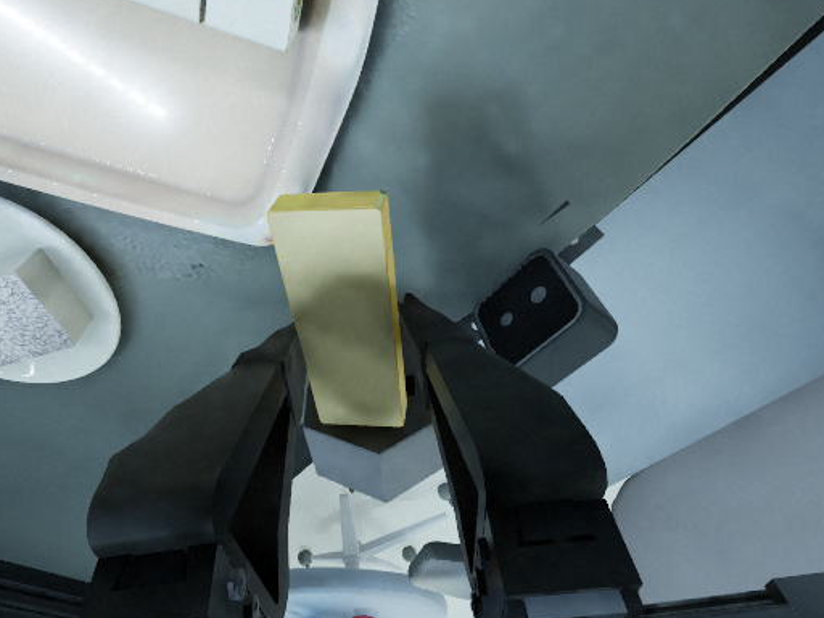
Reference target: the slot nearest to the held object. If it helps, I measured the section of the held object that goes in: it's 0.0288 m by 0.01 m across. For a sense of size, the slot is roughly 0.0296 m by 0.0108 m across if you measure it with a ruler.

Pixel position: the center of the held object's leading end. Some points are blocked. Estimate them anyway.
[364, 414]
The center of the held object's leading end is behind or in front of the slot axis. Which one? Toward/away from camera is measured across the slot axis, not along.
In front
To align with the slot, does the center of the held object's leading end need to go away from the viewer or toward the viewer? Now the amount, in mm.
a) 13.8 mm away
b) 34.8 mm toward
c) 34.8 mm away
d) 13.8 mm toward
a
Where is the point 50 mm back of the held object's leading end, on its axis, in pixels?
[342, 293]
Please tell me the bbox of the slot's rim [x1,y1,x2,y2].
[335, 374, 417, 403]
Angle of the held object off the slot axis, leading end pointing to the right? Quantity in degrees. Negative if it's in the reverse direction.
0
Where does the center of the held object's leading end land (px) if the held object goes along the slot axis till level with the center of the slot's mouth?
[365, 419]
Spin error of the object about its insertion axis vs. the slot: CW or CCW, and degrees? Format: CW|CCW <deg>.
CW 11
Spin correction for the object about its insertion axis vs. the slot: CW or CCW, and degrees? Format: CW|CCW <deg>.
CCW 11
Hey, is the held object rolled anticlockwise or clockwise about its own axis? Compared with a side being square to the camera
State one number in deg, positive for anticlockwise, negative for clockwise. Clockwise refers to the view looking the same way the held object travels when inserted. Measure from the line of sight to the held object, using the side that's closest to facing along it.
-17
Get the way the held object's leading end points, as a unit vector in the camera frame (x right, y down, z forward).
[0.10, 0.77, 0.63]
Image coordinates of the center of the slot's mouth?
[375, 389]
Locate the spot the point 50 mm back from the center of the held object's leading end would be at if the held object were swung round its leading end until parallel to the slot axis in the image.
[342, 294]
